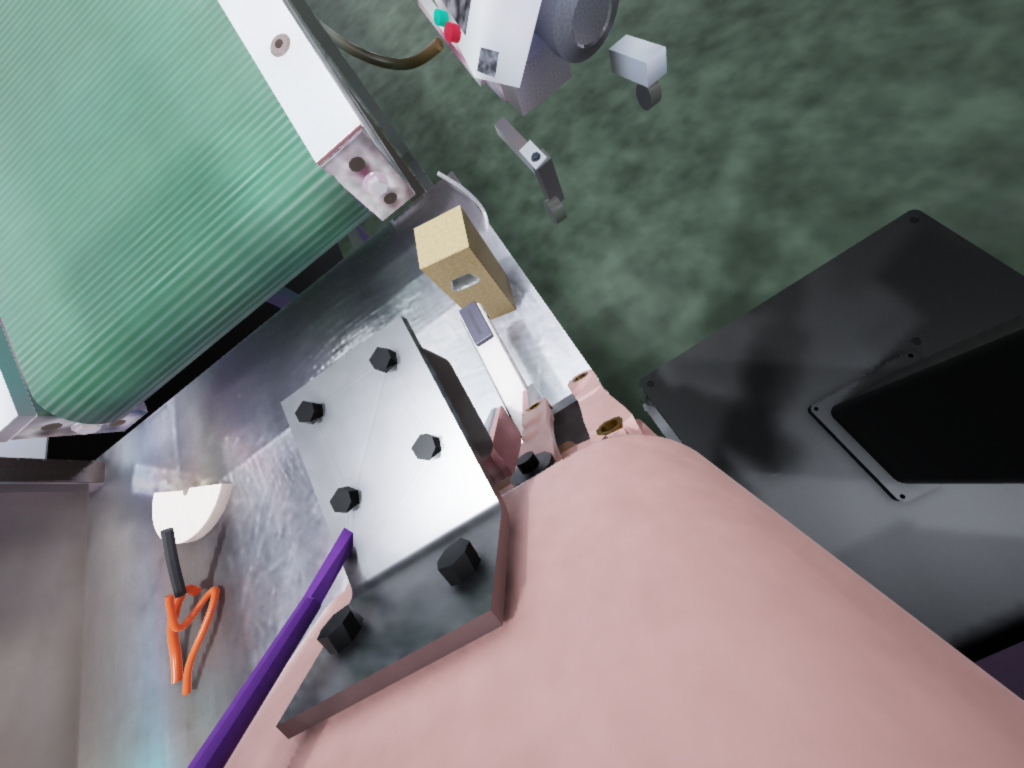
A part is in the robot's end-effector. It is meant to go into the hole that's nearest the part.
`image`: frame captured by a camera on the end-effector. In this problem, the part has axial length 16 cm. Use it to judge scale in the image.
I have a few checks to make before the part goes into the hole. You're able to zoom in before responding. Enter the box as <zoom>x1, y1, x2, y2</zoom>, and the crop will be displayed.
<zoom>420, 250, 600, 430</zoom>
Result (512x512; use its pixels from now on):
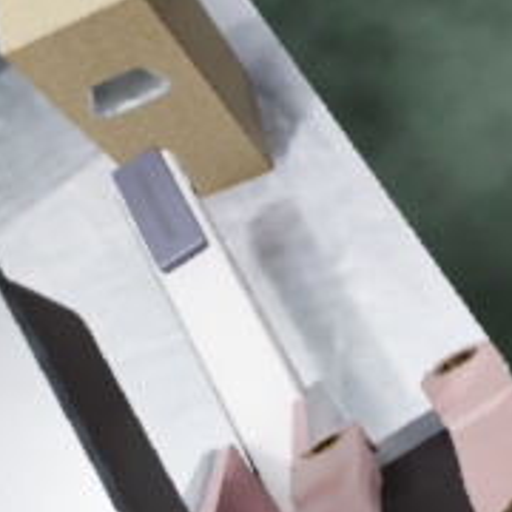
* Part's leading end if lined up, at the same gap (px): (141, 174)
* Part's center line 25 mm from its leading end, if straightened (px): (158, 265)
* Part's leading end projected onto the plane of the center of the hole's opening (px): (121, 83)
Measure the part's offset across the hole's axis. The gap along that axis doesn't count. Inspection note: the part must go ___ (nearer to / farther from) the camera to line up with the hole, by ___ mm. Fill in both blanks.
Farther from, 3.0 mm
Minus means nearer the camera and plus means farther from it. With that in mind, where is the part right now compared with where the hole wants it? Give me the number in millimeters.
-3.0 mm
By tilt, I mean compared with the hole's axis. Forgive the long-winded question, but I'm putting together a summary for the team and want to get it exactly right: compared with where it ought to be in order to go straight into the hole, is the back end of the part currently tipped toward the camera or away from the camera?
Toward
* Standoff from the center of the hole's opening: 22.9 mm
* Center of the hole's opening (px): (124, 91)
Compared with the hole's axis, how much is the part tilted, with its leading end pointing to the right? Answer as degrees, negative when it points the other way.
-13
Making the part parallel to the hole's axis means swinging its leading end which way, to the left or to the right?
Right
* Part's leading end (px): (138, 167)
